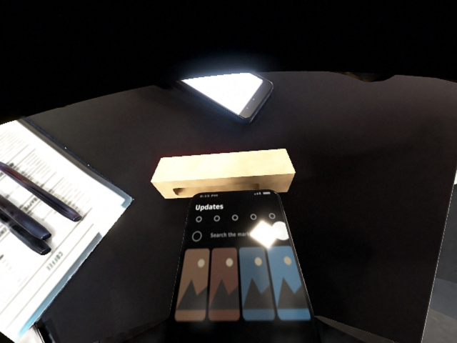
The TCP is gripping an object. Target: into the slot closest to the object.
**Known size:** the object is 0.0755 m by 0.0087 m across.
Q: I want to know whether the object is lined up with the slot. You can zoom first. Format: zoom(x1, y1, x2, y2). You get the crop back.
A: zoom(150, 110, 380, 340)
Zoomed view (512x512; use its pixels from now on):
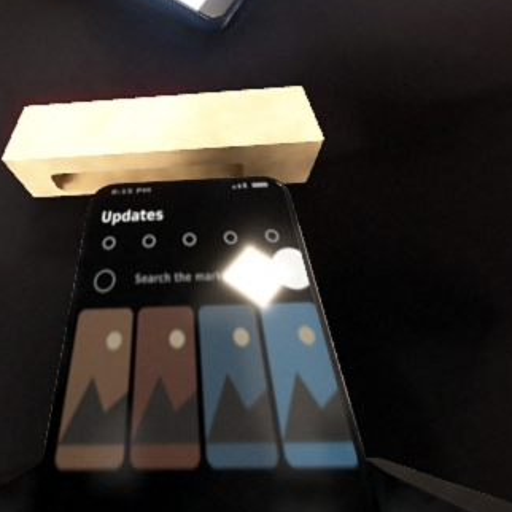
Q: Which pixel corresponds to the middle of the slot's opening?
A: (147, 177)
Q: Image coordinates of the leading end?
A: (187, 183)
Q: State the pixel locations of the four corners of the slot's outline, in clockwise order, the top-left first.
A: (47, 174), (245, 162), (243, 180), (59, 190)
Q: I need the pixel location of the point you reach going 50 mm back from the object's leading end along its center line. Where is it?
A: (193, 329)
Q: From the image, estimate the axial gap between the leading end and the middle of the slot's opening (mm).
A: 4.8 mm
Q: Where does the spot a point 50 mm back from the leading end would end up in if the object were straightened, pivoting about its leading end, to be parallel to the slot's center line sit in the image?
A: (192, 328)
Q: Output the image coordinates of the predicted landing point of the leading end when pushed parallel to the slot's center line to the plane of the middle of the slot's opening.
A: (186, 173)
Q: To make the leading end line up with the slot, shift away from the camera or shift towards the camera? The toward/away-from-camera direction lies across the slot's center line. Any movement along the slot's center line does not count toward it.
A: away
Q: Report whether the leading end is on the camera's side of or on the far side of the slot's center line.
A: camera's side
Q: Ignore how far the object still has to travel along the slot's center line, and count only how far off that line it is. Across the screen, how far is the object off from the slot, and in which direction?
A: 16.2 mm to the right
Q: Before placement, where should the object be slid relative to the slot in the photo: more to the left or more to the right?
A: It should be slid more to the left.
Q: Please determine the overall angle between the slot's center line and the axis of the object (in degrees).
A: 1°
